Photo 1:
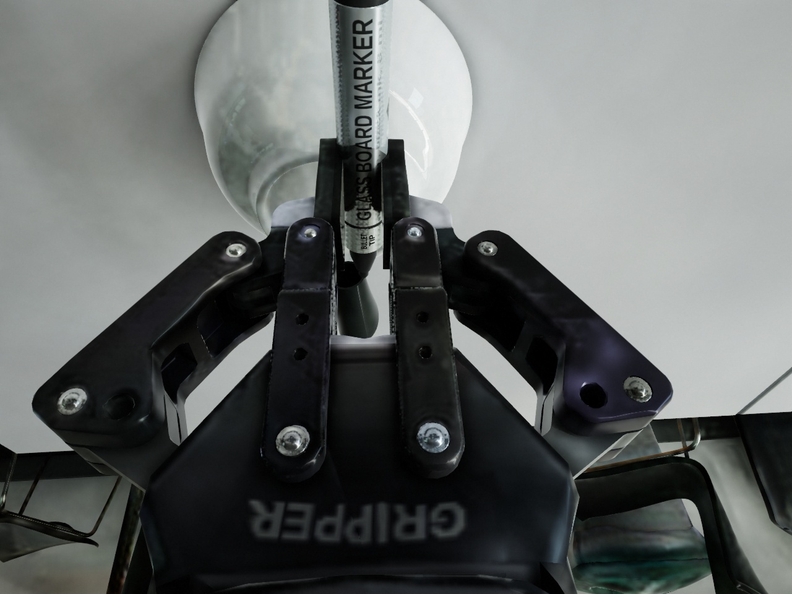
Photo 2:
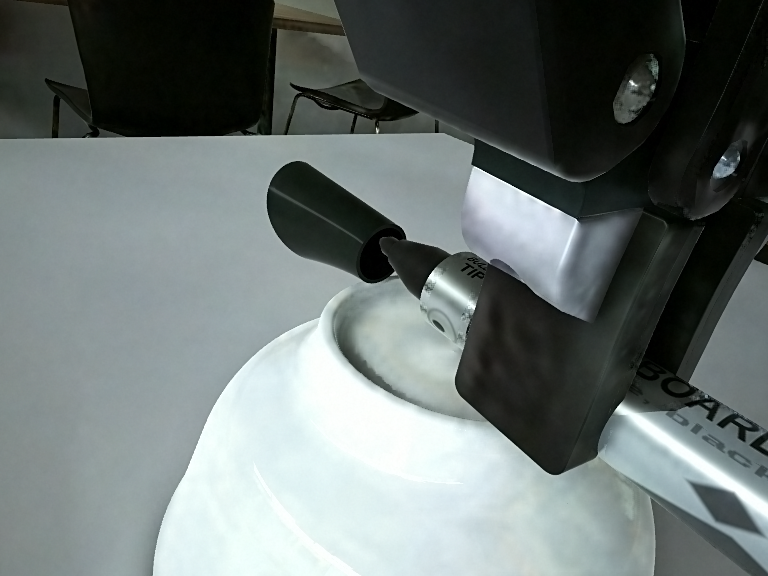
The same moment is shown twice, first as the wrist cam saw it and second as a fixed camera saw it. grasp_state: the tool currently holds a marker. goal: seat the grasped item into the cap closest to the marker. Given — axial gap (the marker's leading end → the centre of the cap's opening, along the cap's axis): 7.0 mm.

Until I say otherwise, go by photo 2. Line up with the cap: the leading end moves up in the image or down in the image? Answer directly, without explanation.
down
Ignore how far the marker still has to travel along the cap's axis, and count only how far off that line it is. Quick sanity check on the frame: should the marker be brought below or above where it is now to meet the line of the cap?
Below
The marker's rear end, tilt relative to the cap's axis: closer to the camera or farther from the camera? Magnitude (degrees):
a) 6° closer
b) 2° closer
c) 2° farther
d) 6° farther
a
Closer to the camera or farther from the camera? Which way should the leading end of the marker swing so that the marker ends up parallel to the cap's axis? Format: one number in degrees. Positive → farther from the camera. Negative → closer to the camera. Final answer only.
-6
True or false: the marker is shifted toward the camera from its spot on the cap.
True
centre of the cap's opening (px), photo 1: (346, 275)
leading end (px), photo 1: (363, 277)
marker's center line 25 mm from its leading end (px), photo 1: (363, 235)
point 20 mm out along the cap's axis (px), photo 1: (339, 242)
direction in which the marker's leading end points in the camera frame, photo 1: [-0.04, 0.58, 0.81]
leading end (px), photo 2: (381, 240)
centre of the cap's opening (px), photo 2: (382, 254)
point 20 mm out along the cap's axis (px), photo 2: (441, 293)
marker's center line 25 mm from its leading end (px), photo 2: (457, 292)
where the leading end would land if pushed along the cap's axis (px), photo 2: (361, 227)
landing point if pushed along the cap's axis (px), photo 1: (365, 288)
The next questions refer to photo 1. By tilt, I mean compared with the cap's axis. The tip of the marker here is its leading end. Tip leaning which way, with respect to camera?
Away from the camera.
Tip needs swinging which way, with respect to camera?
Toward the camera.
